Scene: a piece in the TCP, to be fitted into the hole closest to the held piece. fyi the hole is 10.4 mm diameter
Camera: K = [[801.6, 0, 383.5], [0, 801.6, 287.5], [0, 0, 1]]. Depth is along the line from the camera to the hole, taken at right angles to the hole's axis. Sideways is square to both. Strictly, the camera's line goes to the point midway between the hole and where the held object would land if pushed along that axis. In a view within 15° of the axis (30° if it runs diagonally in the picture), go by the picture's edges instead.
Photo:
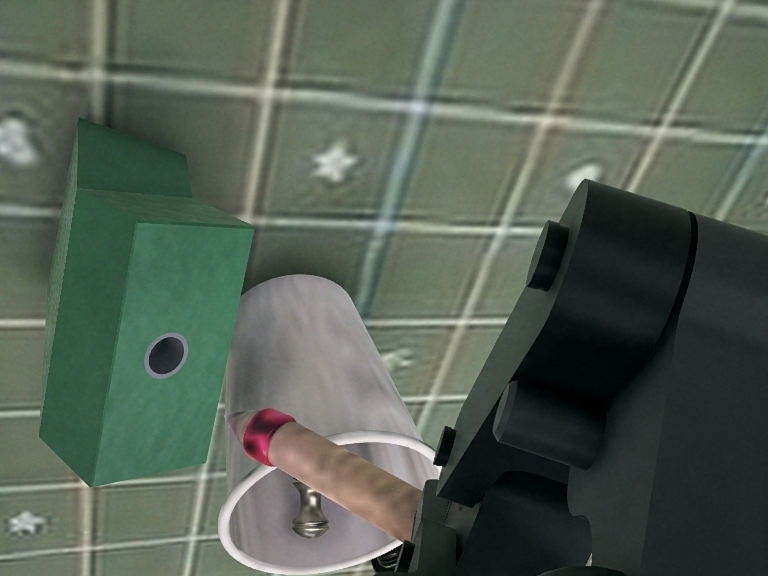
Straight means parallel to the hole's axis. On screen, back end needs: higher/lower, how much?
Lower, 5°
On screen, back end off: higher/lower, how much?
Higher, 5°
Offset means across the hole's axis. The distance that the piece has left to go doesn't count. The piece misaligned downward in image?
Yes
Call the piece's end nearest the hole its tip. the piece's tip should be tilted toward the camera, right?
no
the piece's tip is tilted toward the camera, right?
yes
